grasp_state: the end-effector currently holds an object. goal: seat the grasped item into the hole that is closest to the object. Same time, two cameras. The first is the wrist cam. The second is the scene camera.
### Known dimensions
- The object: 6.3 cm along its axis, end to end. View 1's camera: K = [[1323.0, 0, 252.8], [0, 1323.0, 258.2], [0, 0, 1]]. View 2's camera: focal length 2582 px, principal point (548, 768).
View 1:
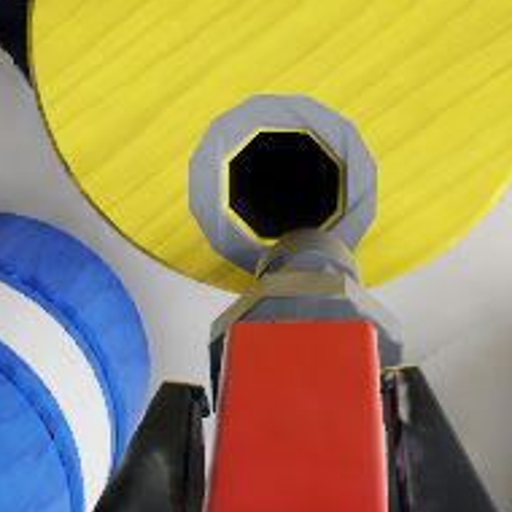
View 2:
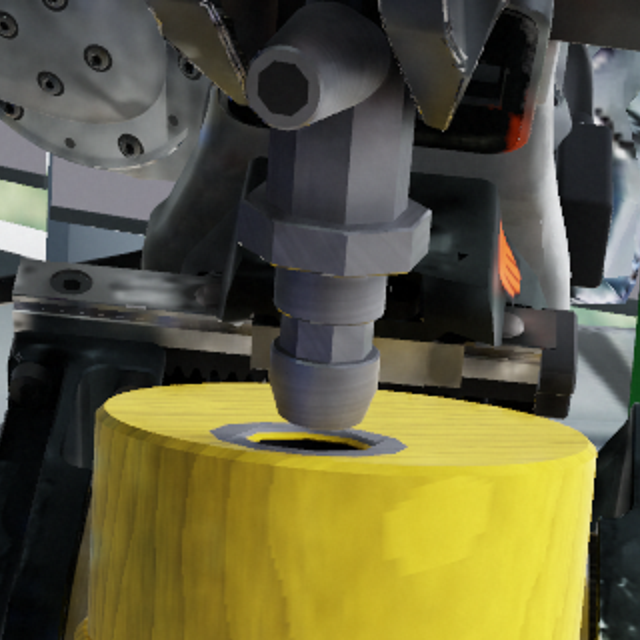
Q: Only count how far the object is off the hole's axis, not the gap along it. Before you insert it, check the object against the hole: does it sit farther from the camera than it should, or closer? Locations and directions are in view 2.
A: Closer
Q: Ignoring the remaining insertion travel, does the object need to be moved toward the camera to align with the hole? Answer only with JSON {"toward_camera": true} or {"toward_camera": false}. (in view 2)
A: {"toward_camera": false}
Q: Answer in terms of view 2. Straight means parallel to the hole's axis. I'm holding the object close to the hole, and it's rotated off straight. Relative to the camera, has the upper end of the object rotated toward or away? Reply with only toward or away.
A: toward
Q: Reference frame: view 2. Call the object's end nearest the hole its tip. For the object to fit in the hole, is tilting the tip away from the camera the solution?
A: No
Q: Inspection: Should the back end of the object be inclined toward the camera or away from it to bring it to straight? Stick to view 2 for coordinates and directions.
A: The back end should be inclined 12° away from the camera.
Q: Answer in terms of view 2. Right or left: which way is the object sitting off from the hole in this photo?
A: right
